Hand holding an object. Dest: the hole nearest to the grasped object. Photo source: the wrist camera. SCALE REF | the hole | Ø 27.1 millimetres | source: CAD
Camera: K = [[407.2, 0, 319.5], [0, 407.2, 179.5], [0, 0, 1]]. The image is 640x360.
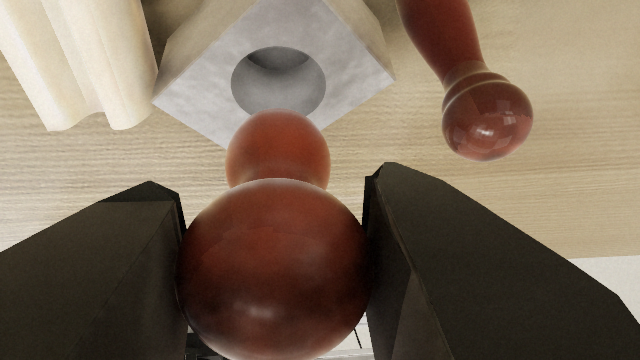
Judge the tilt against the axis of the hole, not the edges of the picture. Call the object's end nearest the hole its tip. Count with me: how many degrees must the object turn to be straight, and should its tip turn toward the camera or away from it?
26 degrees, toward the camera.
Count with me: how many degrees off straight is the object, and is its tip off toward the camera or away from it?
26 degrees, away from the camera.
